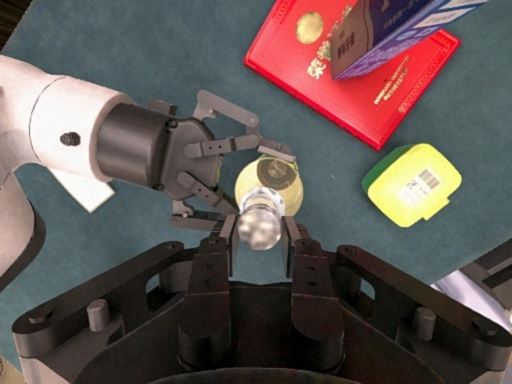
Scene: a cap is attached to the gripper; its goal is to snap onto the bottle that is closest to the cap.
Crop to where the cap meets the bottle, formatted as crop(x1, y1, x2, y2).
crop(200, 160, 300, 260)
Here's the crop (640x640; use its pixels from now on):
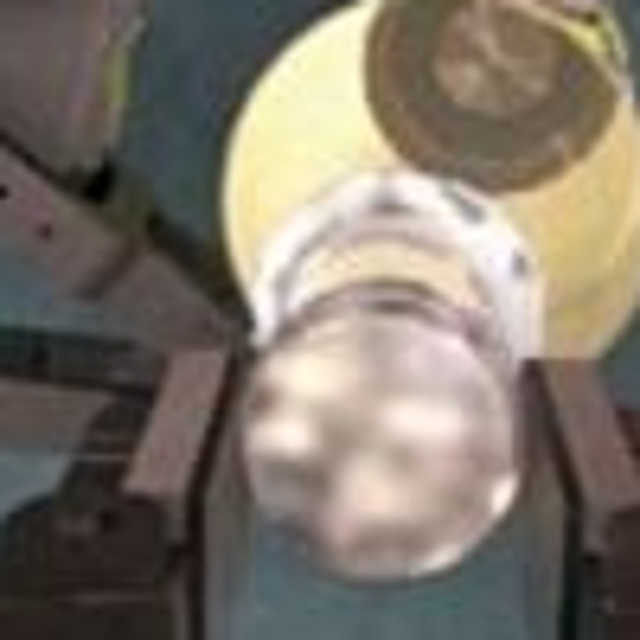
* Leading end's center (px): (384, 412)
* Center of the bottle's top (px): (386, 347)
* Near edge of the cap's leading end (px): (424, 282)
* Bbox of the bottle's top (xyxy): [268, 231, 506, 459]
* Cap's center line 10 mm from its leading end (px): (383, 437)
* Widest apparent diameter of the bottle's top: 241 px
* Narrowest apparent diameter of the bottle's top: 226 px
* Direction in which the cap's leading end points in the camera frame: [0.02, -0.11, 0.99]
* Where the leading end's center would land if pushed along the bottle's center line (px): (387, 400)
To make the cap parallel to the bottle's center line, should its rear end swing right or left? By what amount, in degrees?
Left, 4°
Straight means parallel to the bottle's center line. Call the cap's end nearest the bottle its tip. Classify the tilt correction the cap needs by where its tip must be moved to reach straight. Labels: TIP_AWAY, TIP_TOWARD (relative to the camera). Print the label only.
TIP_TOWARD
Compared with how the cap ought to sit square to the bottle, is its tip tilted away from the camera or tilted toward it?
Away from the camera
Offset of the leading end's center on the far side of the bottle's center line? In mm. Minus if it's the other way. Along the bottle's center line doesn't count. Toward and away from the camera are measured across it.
5
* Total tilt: 10°
